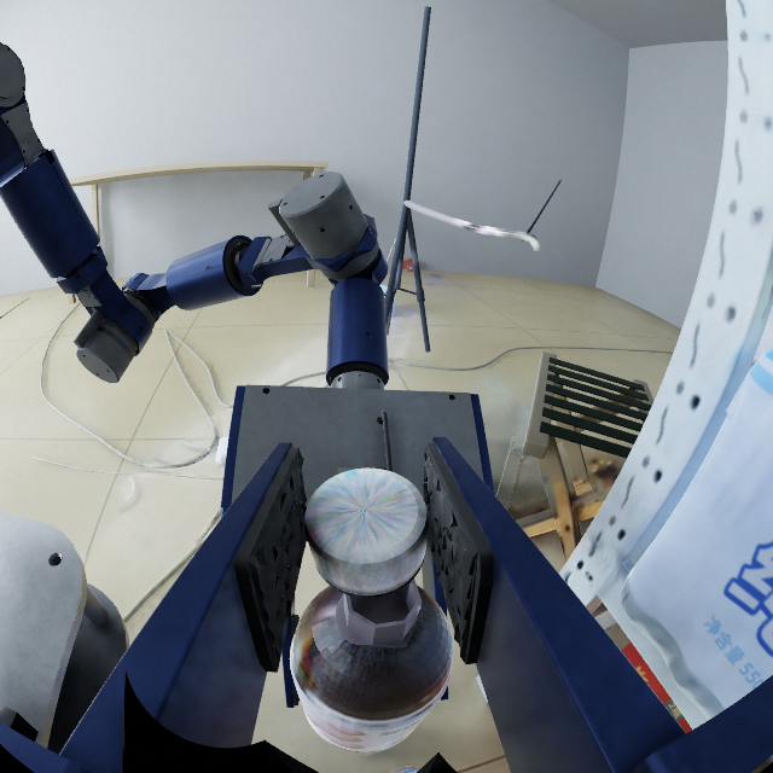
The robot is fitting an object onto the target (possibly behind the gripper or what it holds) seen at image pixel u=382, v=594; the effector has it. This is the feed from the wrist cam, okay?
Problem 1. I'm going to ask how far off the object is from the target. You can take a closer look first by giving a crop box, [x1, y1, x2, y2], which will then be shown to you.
[260, 460, 500, 700]
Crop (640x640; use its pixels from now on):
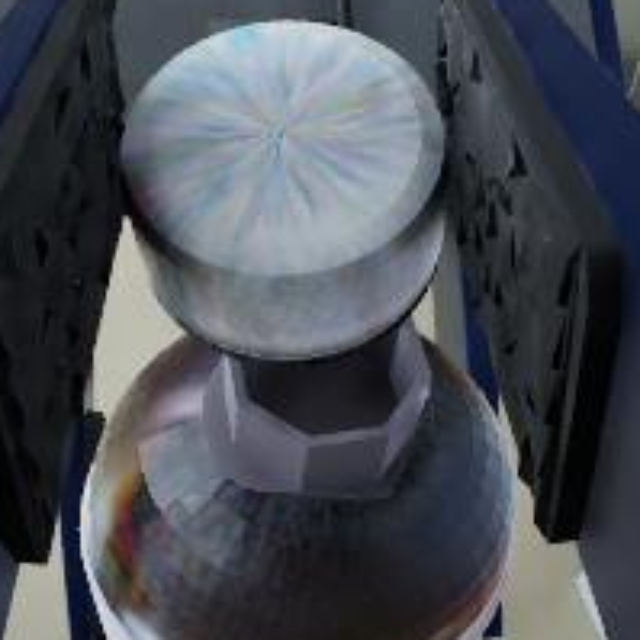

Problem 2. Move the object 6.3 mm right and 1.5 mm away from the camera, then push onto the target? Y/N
No. Swing the object's tail end 6 deg right and 7 deg away from the camera, pivoting on its lower end. Then make that move, and guide it straight on.

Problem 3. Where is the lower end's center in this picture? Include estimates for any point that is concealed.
(290, 233)

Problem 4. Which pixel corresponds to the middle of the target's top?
(327, 357)

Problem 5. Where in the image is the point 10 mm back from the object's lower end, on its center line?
(285, 181)

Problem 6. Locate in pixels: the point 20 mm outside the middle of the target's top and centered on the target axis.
(343, 269)

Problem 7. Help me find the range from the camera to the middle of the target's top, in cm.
13.7 cm

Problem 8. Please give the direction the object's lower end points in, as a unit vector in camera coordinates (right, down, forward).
[0.02, 0.82, 0.57]

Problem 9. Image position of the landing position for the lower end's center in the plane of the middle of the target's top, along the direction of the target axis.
(276, 360)

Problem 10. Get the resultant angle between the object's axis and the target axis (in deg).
9
